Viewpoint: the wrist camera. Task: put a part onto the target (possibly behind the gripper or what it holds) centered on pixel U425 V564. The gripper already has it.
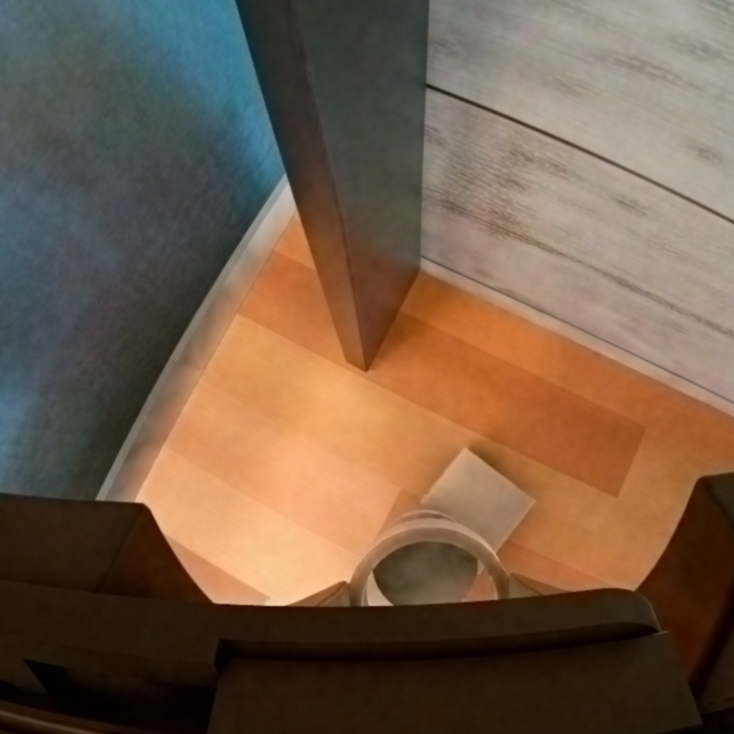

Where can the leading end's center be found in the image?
(429,590)
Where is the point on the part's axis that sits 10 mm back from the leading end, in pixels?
(429,600)
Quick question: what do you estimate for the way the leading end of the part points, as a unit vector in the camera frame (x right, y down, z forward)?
[0.01, 0.20, 0.98]
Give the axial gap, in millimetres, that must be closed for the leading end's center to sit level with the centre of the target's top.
Can't tell exactly from nearly end-on: probably 0 to 14 mm. A side view would settle it.
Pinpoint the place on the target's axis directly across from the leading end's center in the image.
(425,566)
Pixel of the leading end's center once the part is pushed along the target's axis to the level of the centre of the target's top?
(428,588)
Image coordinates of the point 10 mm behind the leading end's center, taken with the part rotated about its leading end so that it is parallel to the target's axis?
(429,597)
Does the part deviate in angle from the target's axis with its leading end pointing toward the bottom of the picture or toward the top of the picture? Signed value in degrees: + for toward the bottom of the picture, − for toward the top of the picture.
-5.8
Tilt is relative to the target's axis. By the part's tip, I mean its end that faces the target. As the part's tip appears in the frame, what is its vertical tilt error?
Tip tilted up
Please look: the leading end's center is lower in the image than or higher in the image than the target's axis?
Lower
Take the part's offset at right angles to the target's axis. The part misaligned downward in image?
Yes
